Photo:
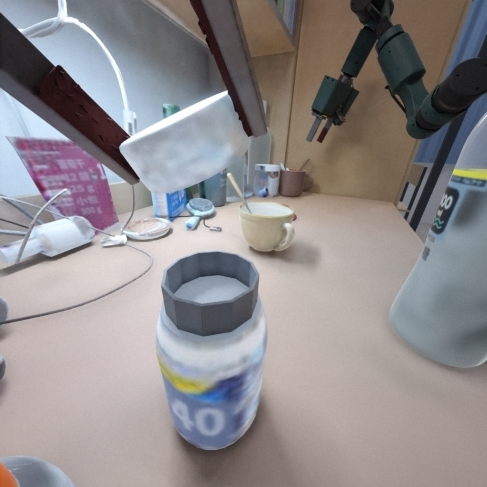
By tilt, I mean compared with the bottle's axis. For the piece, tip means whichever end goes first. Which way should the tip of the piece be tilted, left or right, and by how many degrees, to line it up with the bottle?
Left, 25 degrees
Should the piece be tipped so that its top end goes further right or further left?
right
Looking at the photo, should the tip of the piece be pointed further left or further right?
It should be pointed further left.
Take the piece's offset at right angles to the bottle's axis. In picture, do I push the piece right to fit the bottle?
Yes
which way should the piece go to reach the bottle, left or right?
right
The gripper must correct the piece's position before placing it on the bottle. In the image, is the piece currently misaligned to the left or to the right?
To the left
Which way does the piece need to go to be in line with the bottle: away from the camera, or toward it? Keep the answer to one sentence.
It needs to go toward the camera.
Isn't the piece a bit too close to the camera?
No
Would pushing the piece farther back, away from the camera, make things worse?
Yes
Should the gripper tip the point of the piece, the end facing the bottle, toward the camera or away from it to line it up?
Toward the camera
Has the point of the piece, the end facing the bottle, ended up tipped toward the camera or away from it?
Away from it
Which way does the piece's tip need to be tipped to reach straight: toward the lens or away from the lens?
Toward the lens, by 11°.
